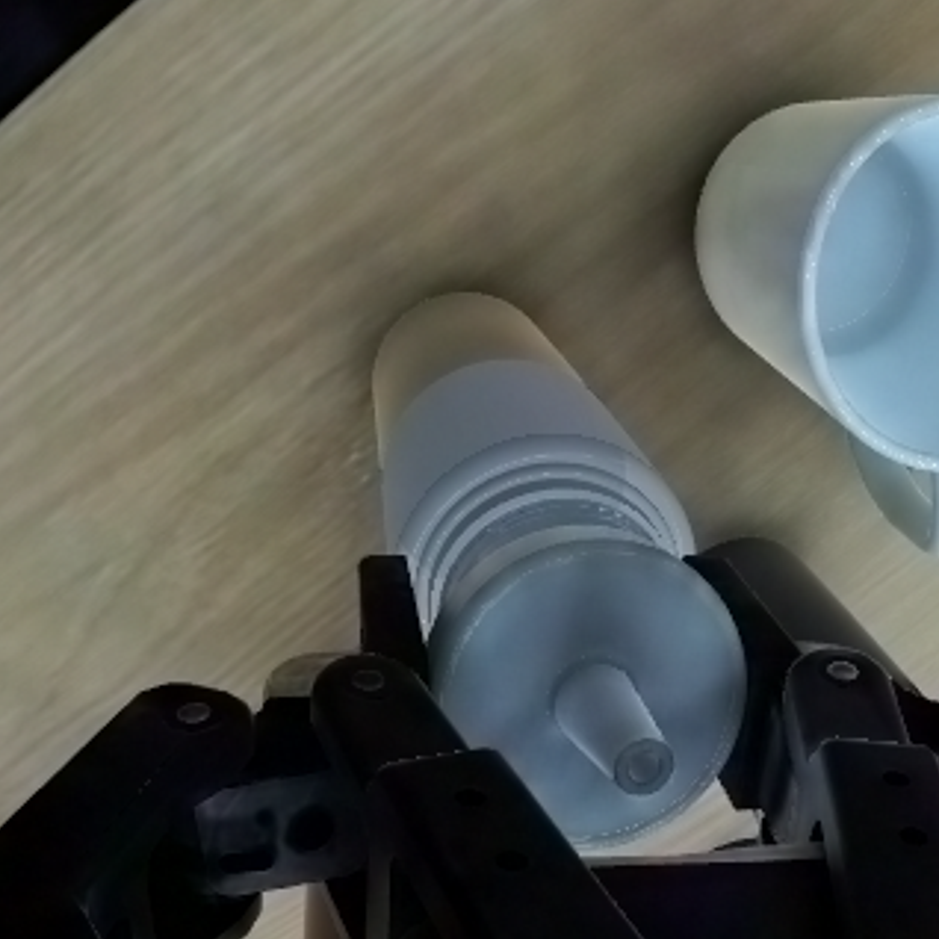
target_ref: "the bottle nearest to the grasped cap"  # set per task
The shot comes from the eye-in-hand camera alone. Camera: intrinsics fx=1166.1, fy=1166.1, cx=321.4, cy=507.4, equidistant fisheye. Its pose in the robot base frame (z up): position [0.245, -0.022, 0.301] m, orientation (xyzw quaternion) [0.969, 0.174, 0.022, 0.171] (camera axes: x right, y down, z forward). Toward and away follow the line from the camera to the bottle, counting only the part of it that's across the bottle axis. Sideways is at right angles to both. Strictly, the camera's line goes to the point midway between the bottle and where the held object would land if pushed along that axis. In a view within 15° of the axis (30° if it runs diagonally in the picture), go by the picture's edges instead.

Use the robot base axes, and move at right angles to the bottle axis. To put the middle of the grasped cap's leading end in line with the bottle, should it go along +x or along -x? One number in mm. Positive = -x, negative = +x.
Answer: -2.4
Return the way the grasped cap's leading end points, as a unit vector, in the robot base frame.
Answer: [0.06, -0.21, -0.98]
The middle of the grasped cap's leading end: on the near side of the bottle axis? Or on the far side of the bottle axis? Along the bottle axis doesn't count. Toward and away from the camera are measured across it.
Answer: Near side
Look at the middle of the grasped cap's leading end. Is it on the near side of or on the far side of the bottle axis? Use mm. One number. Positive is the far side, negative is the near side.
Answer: -2.5
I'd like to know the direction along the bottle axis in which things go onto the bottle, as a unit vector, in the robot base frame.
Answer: [0.00, 0.00, -1.00]
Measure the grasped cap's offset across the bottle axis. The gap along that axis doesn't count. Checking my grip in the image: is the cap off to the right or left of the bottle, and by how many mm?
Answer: Left, 1.0 mm
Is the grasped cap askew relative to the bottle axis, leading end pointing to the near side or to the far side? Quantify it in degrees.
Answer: Far side, 11°
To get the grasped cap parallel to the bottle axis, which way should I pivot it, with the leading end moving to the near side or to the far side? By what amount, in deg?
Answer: Near side, 11°
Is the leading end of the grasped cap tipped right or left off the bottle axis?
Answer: Left
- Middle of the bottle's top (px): (562, 625)
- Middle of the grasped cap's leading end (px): (575, 679)
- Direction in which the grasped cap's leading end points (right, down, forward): [0.00, -0.12, 0.99]
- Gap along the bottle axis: 19.9 mm
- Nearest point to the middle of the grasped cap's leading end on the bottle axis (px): (588, 691)
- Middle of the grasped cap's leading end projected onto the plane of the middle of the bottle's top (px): (550, 613)
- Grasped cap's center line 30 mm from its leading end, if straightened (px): (624, 812)
